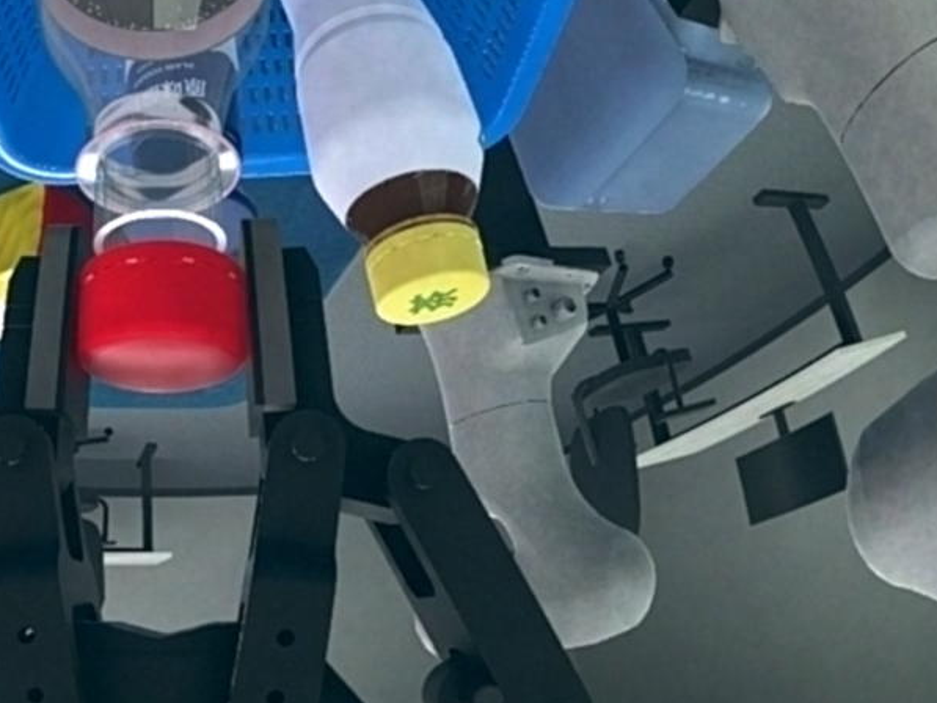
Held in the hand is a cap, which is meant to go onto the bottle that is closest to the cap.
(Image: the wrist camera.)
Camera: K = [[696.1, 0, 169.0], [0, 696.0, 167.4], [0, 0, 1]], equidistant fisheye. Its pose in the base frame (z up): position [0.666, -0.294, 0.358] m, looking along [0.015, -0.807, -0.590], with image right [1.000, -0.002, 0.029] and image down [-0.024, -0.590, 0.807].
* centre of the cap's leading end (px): [162, 282]
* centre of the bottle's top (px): [160, 246]
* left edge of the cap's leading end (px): [80, 282]
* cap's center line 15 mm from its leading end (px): [162, 357]
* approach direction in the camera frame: [-0.03, -0.81, 0.59]
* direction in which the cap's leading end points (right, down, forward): [-0.01, -0.79, 0.62]
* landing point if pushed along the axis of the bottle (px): [161, 254]
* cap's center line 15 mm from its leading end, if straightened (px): [164, 358]
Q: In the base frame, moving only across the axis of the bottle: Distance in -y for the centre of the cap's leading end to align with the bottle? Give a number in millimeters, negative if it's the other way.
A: -3.0
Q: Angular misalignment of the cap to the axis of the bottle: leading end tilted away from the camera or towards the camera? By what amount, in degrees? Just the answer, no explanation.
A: away, 2 deg
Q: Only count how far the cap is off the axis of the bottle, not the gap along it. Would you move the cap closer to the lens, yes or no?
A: Yes
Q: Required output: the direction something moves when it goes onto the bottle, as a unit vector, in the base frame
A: [0.00, 0.00, -1.00]
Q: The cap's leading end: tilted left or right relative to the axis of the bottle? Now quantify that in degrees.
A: right, 1 deg
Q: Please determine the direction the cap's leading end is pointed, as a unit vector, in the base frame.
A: [0.02, -0.03, -1.00]
